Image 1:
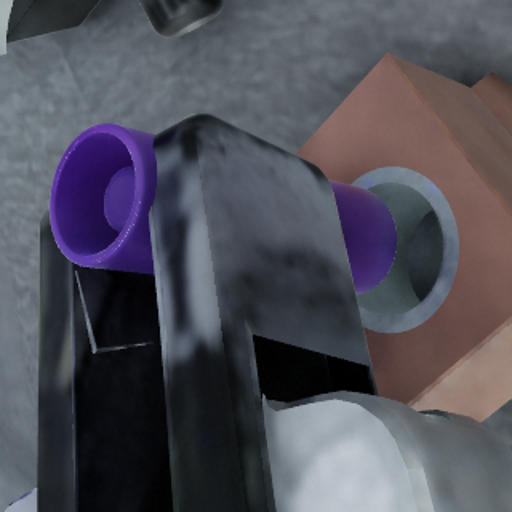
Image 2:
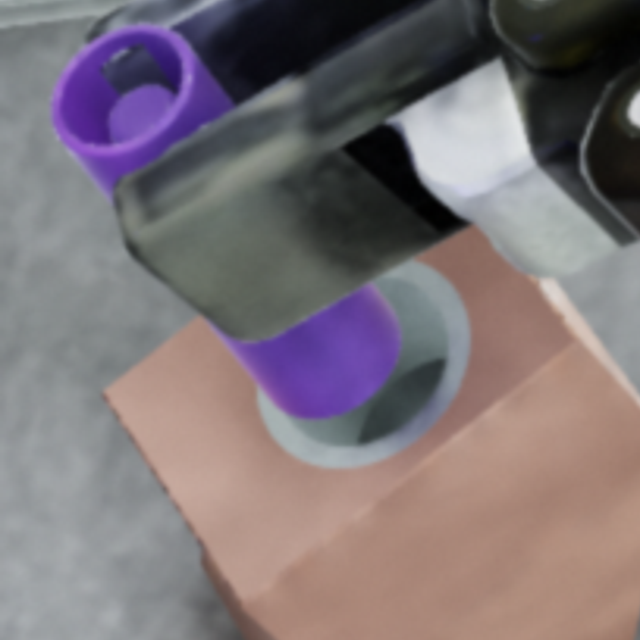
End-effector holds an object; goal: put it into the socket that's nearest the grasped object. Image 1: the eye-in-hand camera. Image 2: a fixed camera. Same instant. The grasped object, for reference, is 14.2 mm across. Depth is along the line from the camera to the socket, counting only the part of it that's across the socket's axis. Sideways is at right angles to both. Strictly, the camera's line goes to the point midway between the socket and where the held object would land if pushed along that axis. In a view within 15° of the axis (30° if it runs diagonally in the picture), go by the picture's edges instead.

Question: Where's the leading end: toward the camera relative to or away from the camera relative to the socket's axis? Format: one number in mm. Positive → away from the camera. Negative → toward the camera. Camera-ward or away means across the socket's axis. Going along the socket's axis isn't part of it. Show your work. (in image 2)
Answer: Image 2: leading end at (332, 355), socket at (362, 361)
Image 1: leading end at (350, 240), socket at (386, 247)
Let g be the gap along the axis, d the offset away from image 2's camera, and s the offset to the right in image 2
s ≈ -1.6 mm
In image 2 it looks 2.4 mm out along the axis: 0.61 g + 0.8 d = 2.4
In image 1 it looks 4.7 mm out along the axis: 0.6 g - 0.46 d - 0.66 s = 4.7
Solving: g = 5.3 mm, d = -1.0 mm
So: -1.0

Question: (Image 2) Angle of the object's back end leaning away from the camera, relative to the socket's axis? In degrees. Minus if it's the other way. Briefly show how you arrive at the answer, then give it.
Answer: If it were straight, the object would be seen about 38° from end-on
It's seen about 41° from end-on
Its back end leans 41 - 38 = 3° away from the camera, so its leading end points toward the camera
So: +3

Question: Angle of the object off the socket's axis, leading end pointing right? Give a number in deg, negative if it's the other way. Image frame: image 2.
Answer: -4
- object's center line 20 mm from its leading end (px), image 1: (255, 223)
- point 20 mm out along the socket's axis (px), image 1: (286, 229)
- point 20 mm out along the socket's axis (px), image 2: (268, 266)
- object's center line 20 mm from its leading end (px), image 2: (241, 240)
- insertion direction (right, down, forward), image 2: [0.36, 0.39, 0.85]
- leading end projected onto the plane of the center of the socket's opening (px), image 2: (356, 380)
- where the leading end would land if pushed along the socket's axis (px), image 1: (375, 245)

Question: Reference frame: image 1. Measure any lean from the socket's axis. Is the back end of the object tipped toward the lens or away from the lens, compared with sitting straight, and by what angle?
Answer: Toward the lens, 5°

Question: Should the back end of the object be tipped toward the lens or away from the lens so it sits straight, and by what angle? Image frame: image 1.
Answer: Away from the lens, 5°
